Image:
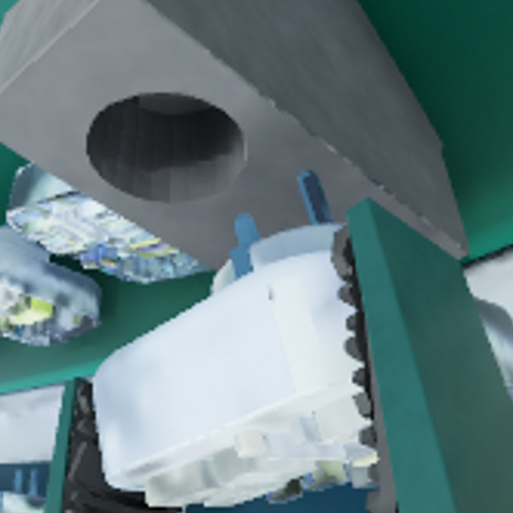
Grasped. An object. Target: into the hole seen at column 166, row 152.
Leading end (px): [273, 195]
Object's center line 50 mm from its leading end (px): [338, 403]
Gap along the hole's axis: 18.5 mm
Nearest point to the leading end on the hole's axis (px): [162, 210]
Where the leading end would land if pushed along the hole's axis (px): [269, 136]
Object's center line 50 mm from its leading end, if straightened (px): [287, 402]
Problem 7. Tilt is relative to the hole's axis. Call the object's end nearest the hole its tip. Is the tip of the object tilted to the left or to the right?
The tip is tilted to the left.
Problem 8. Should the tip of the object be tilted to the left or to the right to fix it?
The tip should be tilted to the right.
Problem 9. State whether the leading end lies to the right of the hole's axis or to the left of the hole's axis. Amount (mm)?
Right, 25.0 mm
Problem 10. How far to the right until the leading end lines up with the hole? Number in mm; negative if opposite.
-25.0
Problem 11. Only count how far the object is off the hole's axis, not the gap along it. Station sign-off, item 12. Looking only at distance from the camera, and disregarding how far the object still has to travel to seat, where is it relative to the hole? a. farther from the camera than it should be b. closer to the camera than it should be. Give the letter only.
b
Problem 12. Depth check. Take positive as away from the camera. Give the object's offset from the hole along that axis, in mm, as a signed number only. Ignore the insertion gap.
-5.7
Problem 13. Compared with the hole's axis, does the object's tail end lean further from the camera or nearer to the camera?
Further
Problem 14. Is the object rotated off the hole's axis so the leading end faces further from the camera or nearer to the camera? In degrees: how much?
Nearer, 6°
